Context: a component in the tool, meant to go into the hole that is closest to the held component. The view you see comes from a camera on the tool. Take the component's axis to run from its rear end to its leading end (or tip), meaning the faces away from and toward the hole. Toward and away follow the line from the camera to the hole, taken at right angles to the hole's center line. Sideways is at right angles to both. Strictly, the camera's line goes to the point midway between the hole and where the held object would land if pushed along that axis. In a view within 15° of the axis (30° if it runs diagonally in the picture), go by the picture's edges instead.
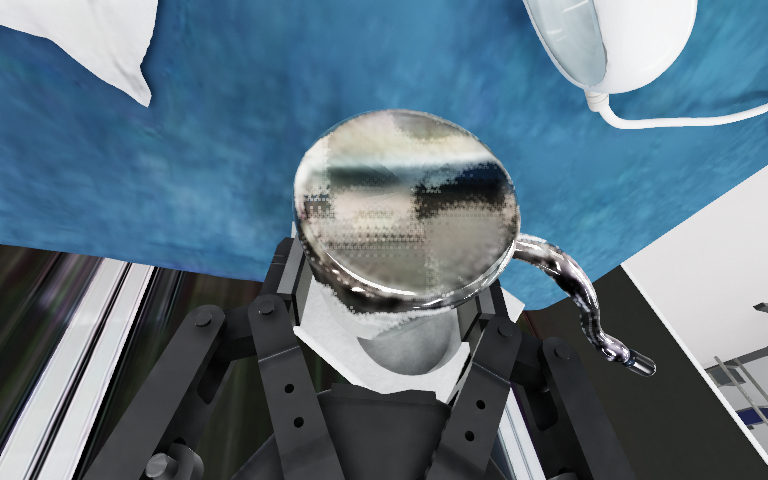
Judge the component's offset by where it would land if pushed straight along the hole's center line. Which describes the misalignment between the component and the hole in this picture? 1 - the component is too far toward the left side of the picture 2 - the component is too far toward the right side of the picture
1
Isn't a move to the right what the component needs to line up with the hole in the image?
Yes
